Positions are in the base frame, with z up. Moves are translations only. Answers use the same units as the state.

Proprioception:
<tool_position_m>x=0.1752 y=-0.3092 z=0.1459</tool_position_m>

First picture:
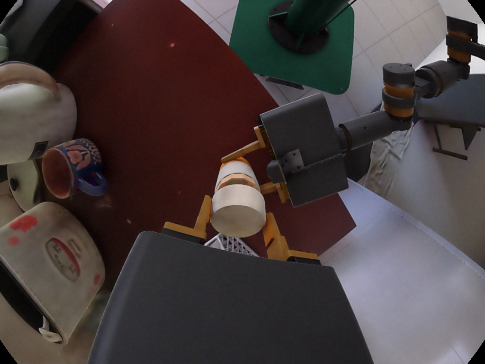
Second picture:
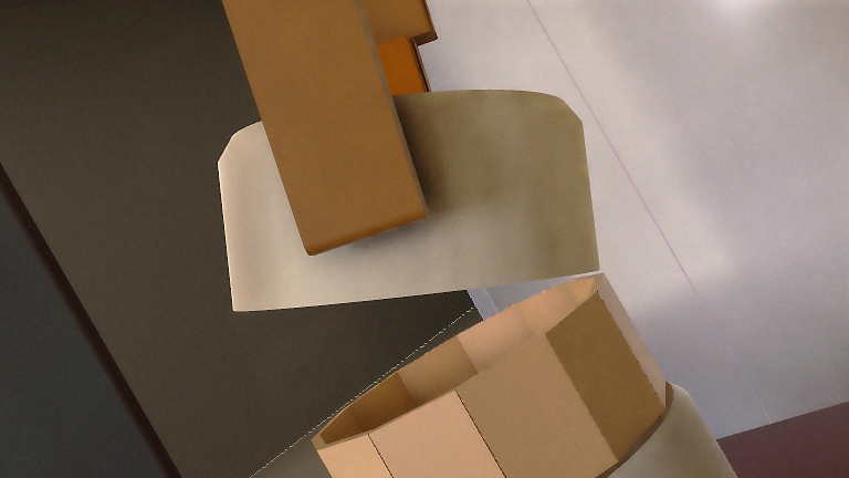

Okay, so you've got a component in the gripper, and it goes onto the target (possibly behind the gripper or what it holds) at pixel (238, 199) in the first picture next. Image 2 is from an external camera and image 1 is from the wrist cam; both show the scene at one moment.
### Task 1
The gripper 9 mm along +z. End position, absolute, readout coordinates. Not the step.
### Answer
x=0.1752 y=-0.3092 z=0.1549
